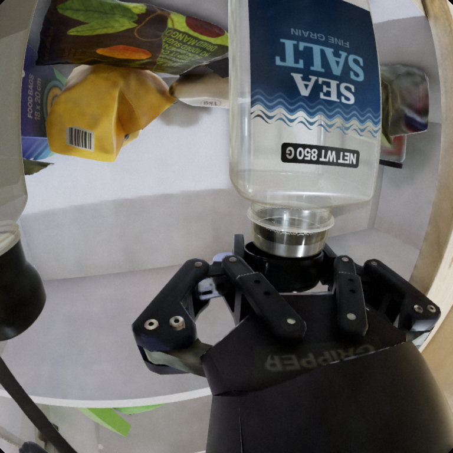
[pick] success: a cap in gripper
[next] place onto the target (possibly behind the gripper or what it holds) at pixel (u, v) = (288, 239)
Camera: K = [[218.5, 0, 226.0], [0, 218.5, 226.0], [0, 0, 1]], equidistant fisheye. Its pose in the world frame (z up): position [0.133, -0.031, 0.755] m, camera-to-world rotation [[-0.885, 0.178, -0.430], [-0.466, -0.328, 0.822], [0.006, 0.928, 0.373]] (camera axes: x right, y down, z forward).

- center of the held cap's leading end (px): (283, 248)
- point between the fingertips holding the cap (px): (277, 243)
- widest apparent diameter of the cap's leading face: 81 px
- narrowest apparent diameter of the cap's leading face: 23 px
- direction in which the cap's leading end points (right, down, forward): [0.02, -0.98, -0.19]
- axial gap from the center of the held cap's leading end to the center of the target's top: 6.7 mm
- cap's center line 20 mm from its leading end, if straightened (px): (280, 272)
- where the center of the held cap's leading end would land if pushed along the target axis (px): (284, 238)
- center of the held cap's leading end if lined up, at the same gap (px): (287, 248)

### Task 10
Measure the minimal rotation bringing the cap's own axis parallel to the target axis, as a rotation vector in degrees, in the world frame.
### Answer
[-9, -6, 0]

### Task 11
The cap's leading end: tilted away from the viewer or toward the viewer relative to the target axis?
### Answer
away

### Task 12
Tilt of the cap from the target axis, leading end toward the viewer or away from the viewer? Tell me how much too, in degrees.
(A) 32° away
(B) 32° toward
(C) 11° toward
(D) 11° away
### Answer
D

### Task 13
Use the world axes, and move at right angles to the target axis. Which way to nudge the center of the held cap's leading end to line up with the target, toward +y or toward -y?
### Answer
-y

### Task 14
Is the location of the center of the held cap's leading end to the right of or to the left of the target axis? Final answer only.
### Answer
left

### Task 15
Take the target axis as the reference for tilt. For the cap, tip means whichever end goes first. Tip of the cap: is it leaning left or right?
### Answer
Left.

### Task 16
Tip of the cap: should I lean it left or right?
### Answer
Right.

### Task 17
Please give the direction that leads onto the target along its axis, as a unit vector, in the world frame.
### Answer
[0.00, 0.00, -1.00]
